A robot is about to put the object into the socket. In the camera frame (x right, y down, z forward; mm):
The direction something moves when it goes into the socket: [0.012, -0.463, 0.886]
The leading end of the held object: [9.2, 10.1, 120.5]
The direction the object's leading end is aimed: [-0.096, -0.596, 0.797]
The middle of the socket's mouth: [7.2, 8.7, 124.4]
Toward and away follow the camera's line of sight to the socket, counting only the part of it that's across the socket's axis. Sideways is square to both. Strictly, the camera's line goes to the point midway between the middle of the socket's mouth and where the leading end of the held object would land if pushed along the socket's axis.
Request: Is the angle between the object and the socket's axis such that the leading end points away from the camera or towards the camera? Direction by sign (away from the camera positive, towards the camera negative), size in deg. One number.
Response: -10

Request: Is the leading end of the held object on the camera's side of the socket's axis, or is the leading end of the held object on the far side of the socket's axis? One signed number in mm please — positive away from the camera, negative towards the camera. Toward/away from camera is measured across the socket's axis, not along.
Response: 0

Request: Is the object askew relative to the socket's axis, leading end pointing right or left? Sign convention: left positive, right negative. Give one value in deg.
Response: 5

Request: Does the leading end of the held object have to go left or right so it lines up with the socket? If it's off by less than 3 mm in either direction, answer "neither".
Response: neither
